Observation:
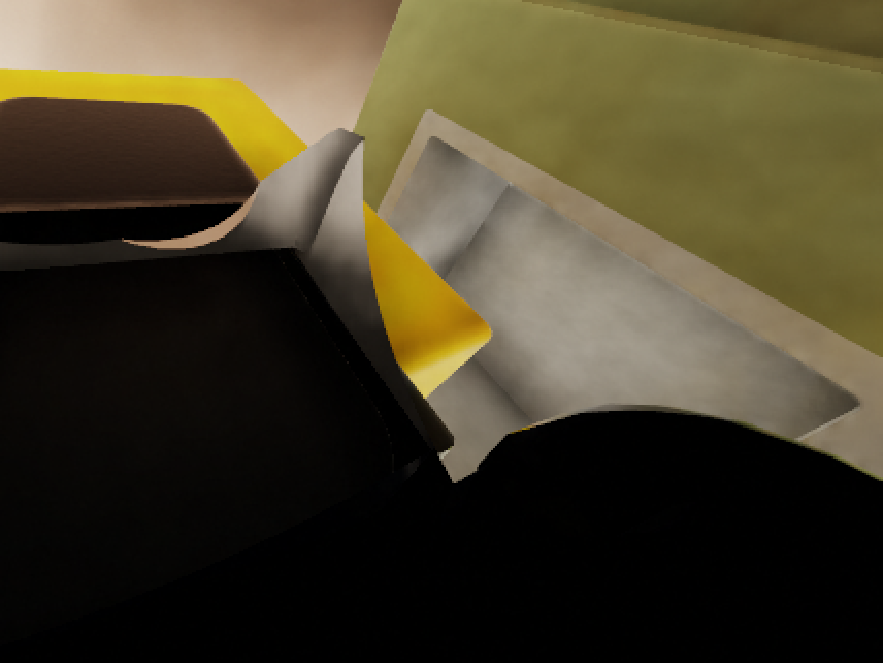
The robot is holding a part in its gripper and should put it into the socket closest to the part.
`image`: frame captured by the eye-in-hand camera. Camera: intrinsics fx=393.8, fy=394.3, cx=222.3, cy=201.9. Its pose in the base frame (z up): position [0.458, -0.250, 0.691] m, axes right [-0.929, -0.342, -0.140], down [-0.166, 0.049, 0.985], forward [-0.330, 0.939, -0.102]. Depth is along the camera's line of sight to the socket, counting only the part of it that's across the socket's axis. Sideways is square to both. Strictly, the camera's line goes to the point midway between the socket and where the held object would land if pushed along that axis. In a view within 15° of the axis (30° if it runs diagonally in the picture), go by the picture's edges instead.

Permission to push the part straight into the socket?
No. Swing the part's tail end 6 degrees up in the image and 5 degrees away from the camera, pivoting on its leading end. Twist it 5 degrees counterclockwise, as seen from its tail end. Move the part 12.7 mm down in the image and 4.7 mm towards the camera. Then slide it straight in.
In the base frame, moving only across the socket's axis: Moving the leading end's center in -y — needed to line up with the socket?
Yes
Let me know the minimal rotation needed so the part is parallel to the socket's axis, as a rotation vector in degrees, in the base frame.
[-1, 4, 6]
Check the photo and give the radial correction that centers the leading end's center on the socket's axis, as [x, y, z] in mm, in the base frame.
[-2.1, -8.4, 10.4]
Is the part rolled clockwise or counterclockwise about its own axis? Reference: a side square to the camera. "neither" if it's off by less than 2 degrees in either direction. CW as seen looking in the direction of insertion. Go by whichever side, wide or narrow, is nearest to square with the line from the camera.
Counterclockwise
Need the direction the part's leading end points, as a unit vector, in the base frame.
[-0.96, 0.11, -0.27]
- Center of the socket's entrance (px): (469, 340)
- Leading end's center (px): (271, 288)
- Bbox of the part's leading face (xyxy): [192, 77, 503, 511]
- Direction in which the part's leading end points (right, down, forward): [0.89, -0.10, 0.44]
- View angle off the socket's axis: 42 degrees
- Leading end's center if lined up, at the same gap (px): (302, 376)
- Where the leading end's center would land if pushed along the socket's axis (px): (423, 270)
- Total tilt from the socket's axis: 7 degrees
